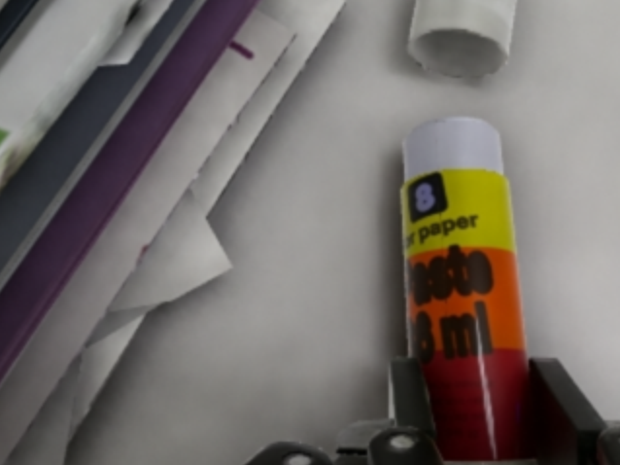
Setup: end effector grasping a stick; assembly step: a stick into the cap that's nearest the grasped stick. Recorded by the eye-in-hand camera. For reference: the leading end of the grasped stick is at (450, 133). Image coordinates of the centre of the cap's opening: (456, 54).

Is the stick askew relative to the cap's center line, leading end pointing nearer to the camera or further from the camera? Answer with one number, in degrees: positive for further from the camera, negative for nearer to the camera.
2
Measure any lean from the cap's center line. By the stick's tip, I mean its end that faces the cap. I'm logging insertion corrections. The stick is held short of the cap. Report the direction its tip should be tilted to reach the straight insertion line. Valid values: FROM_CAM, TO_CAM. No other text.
TO_CAM
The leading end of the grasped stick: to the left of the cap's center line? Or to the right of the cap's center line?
Right
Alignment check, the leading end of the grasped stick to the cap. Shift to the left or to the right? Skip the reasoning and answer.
Left
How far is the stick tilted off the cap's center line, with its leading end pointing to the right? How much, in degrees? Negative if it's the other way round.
-12
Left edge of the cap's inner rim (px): (410, 48)
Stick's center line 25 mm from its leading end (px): (456, 218)
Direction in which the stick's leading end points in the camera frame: [-0.02, -0.93, 0.36]
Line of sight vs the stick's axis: 67°
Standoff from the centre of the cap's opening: 23.6 mm
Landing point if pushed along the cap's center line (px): (462, 59)
